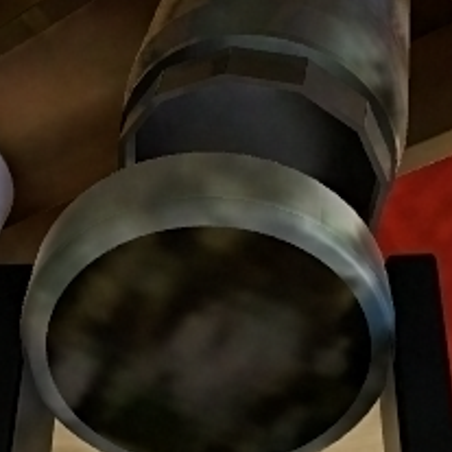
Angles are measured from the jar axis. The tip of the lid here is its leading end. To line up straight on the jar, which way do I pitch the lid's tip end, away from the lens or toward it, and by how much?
Toward the lens, 9°
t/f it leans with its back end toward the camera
true
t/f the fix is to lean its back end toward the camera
false
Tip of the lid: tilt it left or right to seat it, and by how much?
Right by 8°
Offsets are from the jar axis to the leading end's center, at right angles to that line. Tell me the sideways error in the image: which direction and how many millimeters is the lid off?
Left, 2.3 mm
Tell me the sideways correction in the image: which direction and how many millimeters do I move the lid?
Right, 2.3 mm
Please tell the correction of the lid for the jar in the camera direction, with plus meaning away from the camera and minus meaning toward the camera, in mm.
+1.4 mm
